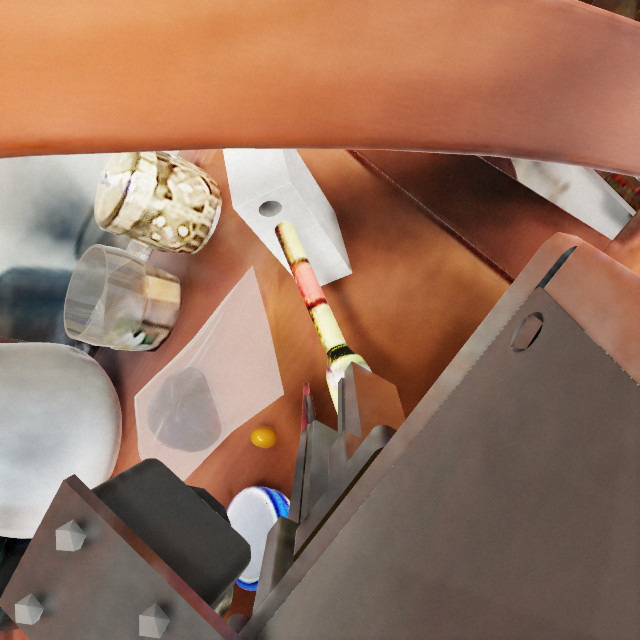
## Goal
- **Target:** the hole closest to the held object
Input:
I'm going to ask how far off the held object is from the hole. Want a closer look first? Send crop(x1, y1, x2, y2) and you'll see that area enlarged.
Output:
crop(160, 130, 380, 350)
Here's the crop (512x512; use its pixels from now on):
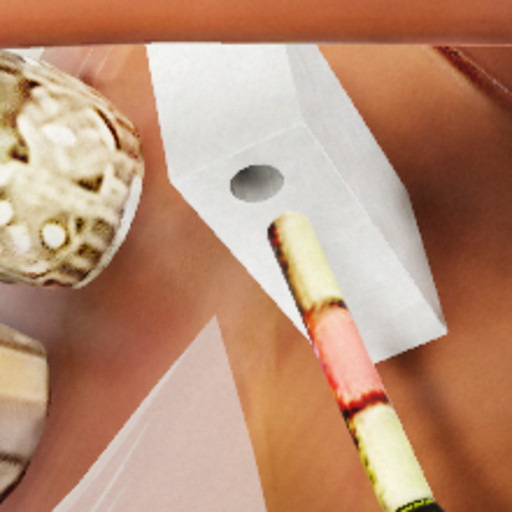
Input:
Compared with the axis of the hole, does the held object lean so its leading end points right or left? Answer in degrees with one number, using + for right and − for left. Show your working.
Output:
Leading end at (285, 222)
30 mm back along its center line: (350, 371)
If it were straight, that would be at (320, 379)
The difference has a component of 30.5 px right
At about 6.89 px/mm, that's 30.5 / 6.89 = 4.4 mm
Its tail end leans asin(4.4 / 30) = 8° that way, so its leading end points left
Answer: -8
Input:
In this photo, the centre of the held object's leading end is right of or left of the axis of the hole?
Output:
right
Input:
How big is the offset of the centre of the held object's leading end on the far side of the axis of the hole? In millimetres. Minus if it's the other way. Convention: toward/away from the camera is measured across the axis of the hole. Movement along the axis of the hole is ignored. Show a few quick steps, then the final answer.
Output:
Leading end at (285, 222), hole at (256, 183)
Gap along the axis ≈ 20.3 mm
Pushed straight in, it lands at (263, 128)
Its miss has a component of 52.8 px toward the camera
Scale that way ≈ 4.15 px/mm
Offset = 52.8 / 4.15 = 12.7 mm
Answer: -12.7
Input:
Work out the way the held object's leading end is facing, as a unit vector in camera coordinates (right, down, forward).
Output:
[-0.35, -0.80, 0.48]
